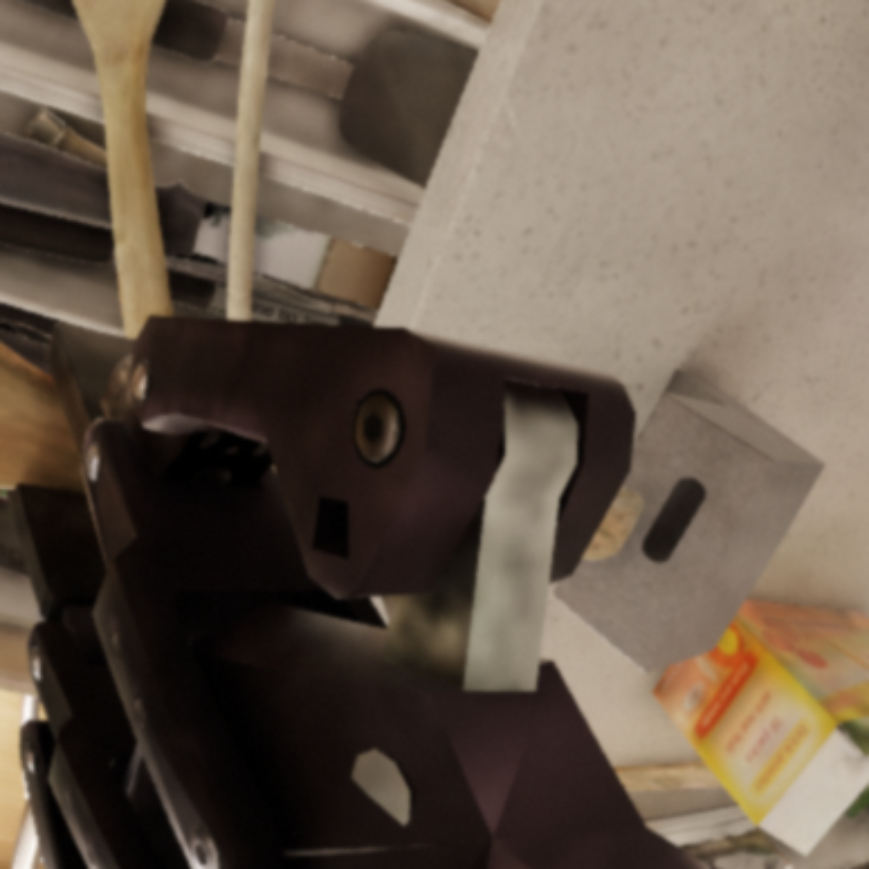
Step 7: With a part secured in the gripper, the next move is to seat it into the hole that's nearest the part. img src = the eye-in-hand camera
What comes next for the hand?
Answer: Tilt the part's tail end 4° down in the image and 6° towards the camera, pivoting on its leading end. Shift the part 8 mm towards the camera. Then slide it straight in.
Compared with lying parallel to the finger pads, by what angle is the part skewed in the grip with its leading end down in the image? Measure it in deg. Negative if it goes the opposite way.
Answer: 2
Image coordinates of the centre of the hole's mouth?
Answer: (673, 520)
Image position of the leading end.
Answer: (629, 525)
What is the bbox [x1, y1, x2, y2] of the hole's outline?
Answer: [642, 477, 705, 562]
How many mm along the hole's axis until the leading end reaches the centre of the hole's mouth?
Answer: 15 mm
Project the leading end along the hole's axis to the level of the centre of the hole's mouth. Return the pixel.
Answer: (652, 524)
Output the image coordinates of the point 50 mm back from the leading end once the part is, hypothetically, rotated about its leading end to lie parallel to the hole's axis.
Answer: (533, 528)
